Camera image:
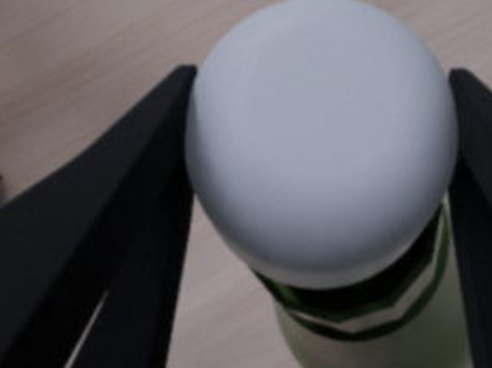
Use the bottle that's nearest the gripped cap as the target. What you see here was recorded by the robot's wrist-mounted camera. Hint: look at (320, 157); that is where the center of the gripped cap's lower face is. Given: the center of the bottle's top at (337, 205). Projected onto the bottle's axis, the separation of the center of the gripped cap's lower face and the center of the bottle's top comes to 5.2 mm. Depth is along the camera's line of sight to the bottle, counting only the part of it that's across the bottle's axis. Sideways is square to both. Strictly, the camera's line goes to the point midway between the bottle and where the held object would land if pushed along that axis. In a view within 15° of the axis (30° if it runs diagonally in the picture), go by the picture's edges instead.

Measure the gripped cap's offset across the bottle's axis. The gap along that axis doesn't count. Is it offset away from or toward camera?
Away
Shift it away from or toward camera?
Toward
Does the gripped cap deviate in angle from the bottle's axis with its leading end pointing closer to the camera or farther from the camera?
Farther
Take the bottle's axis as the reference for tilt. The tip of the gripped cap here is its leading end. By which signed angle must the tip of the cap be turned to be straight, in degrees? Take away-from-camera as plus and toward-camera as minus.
-5°
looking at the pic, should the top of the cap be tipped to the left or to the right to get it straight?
left
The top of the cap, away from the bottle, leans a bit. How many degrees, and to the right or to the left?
8° to the right
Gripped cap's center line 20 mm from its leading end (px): (323, 123)
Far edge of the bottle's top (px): (291, 119)
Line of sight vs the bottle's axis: 14 degrees
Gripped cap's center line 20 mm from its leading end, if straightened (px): (301, 121)
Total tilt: 10 degrees
